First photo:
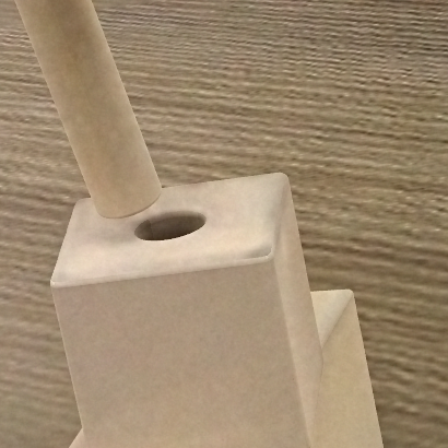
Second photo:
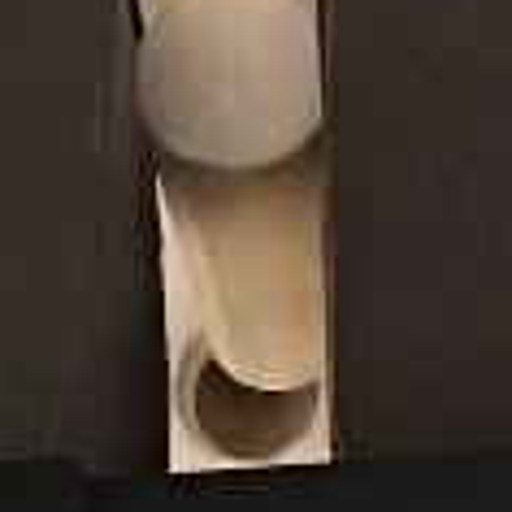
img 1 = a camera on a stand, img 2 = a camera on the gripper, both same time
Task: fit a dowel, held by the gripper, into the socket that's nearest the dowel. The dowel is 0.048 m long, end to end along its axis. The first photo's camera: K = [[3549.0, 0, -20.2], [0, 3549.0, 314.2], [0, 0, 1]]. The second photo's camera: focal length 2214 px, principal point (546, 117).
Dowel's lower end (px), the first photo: (129, 201)
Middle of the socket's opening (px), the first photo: (170, 224)
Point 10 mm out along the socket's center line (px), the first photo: (155, 156)
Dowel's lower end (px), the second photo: (277, 322)
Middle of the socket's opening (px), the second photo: (248, 389)
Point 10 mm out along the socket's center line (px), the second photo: (243, 382)
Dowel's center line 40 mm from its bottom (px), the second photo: (242, 126)
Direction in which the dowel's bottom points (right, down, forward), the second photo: [-0.07, 0.33, 0.94]
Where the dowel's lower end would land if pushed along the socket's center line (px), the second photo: (278, 327)
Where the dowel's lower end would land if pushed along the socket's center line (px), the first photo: (136, 232)
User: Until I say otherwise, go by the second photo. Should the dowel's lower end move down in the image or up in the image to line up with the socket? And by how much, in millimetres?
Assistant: Down, 4.2 mm
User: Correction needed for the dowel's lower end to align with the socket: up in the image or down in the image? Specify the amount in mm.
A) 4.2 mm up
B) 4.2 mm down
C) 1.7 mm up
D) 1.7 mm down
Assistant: B
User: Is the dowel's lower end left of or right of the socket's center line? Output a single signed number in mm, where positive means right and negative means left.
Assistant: 2.0
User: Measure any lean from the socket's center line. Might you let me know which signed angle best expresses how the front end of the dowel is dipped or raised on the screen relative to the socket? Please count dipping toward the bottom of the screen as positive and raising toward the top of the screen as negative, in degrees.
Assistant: +10°
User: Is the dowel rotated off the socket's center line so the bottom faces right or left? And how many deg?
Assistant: Right, 2°
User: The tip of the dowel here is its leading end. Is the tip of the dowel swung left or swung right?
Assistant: It's swung right.
